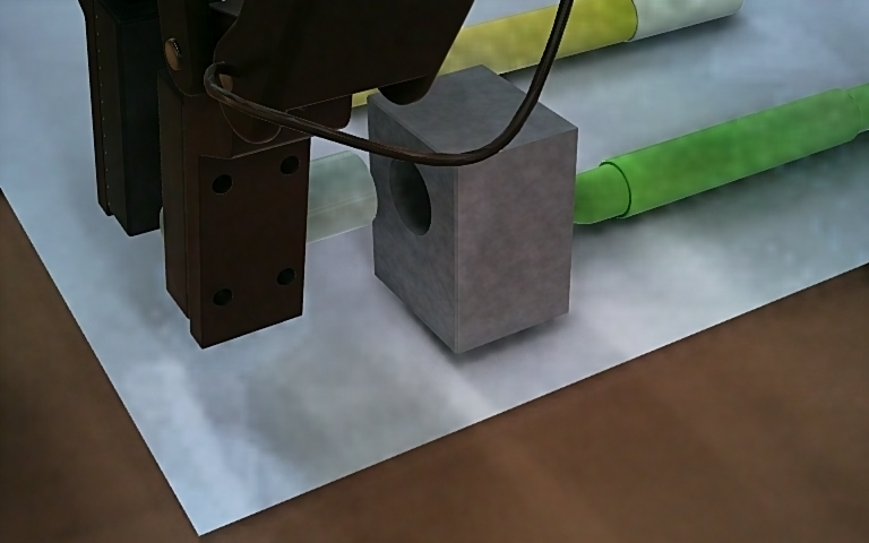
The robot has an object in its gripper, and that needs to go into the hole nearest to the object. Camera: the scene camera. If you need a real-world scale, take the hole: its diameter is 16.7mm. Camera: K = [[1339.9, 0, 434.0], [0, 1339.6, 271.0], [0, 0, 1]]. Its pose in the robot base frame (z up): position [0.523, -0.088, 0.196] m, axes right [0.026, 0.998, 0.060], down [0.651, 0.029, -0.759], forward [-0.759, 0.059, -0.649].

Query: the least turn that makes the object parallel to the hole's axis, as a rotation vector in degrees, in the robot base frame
[2, 1, -3]
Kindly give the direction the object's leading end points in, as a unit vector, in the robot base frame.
[-0.53, 0.85, -0.05]
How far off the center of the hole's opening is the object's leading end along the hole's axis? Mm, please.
10.2 mm
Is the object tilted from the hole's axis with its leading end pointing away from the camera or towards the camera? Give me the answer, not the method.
away
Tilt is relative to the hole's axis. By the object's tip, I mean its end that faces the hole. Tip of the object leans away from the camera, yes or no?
Yes
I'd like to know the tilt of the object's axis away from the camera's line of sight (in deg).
63°
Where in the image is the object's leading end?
[357, 187]
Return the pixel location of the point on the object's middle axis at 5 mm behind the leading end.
[335, 194]
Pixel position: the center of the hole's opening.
[409, 195]
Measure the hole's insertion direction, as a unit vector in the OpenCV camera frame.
[0.86, -0.29, 0.42]
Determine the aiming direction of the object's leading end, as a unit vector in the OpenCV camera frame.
[0.83, -0.29, 0.48]
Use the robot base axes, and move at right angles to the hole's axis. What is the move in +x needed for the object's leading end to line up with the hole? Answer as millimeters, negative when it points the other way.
2.7
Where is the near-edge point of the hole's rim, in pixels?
[427, 190]
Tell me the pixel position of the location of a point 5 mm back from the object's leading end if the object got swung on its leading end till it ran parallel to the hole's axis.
[334, 194]
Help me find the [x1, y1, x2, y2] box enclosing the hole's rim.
[389, 154, 431, 235]
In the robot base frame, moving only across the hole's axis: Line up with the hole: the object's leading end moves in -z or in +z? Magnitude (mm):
-z, 3.3 mm
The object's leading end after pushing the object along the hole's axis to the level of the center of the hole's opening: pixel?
[402, 173]
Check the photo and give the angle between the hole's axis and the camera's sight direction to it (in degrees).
65°
